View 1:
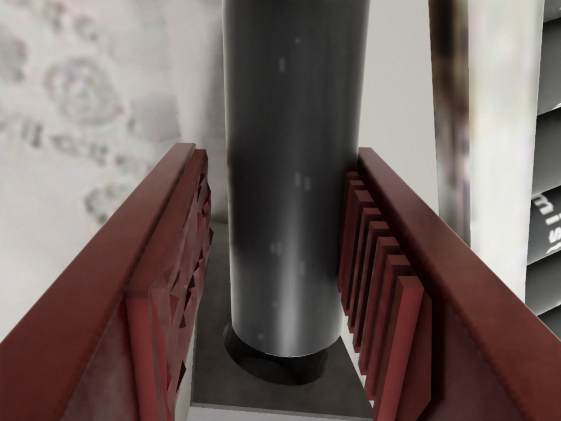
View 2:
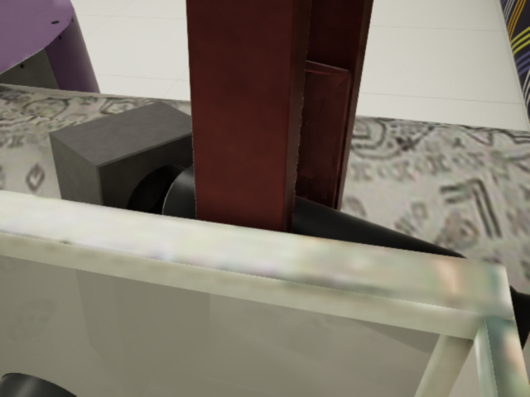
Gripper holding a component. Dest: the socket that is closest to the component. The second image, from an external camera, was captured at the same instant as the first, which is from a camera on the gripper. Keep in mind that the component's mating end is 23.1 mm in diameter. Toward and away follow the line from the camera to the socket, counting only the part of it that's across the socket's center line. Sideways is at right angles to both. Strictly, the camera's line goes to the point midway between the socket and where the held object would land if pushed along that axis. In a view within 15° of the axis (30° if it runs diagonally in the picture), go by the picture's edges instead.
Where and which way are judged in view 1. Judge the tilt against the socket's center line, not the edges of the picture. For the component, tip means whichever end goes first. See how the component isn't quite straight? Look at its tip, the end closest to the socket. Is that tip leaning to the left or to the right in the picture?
Right
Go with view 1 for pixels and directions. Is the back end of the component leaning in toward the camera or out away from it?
toward
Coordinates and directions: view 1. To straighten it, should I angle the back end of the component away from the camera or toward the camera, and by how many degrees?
Away from the camera, 5 degrees
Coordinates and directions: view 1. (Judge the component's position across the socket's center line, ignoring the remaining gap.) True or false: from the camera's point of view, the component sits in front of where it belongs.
True
